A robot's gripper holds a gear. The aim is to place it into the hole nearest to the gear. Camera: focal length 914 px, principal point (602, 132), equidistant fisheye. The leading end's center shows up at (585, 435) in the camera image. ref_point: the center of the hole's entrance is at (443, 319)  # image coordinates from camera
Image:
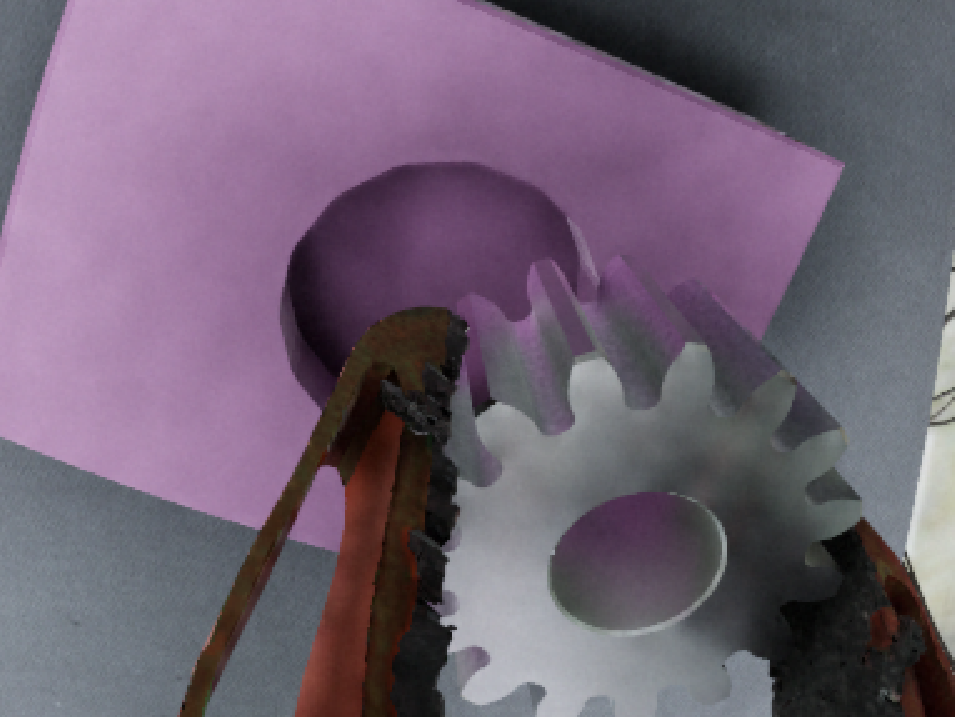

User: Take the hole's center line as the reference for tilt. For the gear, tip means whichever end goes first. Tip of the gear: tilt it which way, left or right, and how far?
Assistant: 1.7° to the left

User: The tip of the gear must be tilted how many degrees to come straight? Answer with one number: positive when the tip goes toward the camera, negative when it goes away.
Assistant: +3.1°
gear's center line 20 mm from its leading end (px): (626, 536)
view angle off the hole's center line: 24.0°
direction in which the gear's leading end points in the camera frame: [-0.20, -0.16, 0.97]
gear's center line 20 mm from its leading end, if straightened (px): (635, 543)
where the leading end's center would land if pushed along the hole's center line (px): (528, 309)
